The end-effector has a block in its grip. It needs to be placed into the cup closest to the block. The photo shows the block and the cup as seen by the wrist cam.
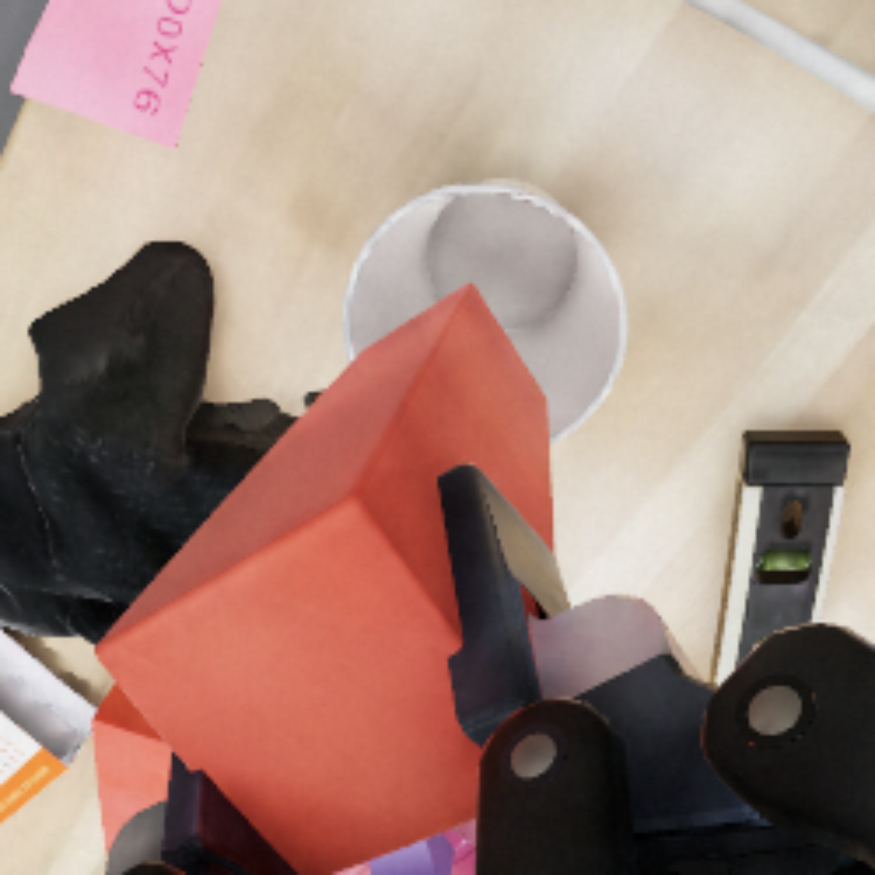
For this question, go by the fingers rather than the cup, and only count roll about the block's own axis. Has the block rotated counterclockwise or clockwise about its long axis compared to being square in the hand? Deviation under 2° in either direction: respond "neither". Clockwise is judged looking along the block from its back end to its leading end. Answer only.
neither
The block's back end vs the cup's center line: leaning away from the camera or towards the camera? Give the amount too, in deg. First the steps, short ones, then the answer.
Leading end at (453, 376)
50 mm back along its center line: (431, 432)
If it were straight, that would be at (426, 462)
The difference has a component of 29.4 px towards the camera
At about 4.33 px/mm, that's 29.4 / 4.33 = 6.8 mm
Its back end leans asin(6.8 / 50) = 8° that way, so its leading end points away from the camera
Final answer: 8° towards
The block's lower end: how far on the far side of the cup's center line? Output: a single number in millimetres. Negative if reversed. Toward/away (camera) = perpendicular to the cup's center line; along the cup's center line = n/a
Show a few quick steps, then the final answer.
Leading end at (453, 376), cup at (481, 329)
Gap along the axis ≈ 15.4 mm
Pushed straight in, it lands at (459, 356)
Its miss has a component of 31.5 px away from the camera
Scale that way ≈ 3.44 px/mm
Offset = 31.5 / 3.44 = 9.2 mm
Final answer: 9.2
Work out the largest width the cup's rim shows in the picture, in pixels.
271
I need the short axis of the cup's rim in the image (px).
256
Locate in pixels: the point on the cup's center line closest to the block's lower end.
(476, 348)
